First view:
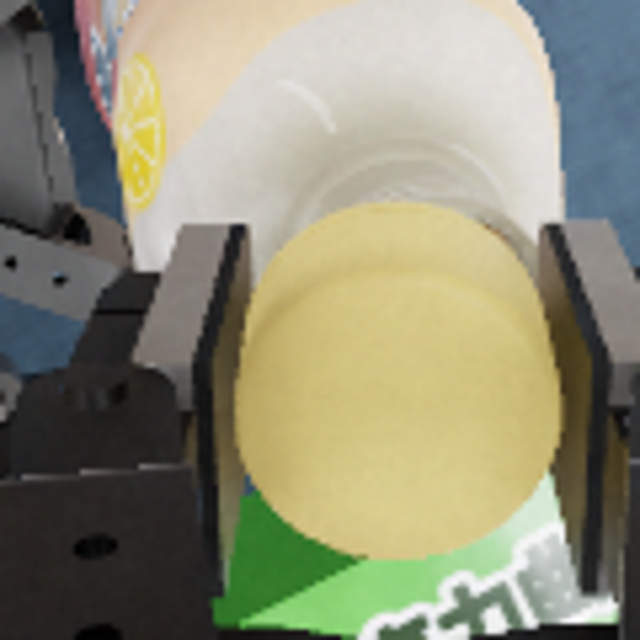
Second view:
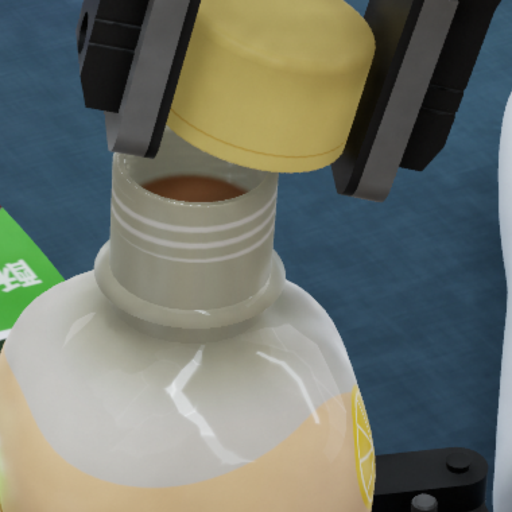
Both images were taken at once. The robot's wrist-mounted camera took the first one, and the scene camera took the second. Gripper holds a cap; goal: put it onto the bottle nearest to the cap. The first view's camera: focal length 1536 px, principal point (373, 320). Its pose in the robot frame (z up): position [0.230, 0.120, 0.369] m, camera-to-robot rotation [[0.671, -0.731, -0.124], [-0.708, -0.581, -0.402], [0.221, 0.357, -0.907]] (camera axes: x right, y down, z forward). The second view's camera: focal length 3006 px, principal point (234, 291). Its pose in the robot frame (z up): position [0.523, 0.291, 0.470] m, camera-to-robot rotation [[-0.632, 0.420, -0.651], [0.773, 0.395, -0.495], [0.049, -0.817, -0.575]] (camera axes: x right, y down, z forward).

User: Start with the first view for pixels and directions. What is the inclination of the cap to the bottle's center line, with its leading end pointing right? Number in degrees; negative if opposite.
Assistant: 13
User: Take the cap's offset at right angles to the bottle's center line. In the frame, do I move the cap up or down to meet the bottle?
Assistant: down
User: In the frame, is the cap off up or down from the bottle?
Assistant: up
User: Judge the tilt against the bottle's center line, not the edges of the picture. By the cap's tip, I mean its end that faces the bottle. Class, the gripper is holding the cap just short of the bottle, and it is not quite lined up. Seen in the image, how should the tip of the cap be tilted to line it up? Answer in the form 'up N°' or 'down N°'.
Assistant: down 2°
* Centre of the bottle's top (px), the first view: (444, 318)
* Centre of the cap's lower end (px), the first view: (395, 341)
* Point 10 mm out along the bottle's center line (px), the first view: (469, 353)
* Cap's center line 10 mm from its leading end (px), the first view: (396, 384)
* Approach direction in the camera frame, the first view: [-0.22, -0.36, 0.91]
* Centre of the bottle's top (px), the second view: (196, 160)
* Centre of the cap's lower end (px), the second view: (248, 119)
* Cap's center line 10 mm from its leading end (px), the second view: (265, 63)
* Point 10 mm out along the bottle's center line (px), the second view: (198, 105)
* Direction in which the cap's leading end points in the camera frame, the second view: [-0.26, 0.82, 0.51]
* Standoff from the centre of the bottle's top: 8.5 mm
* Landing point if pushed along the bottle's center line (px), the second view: (245, 165)
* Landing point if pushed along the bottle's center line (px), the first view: (376, 312)
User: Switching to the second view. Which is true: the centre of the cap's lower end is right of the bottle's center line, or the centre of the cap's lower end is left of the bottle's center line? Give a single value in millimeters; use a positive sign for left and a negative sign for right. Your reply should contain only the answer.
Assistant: -7.7
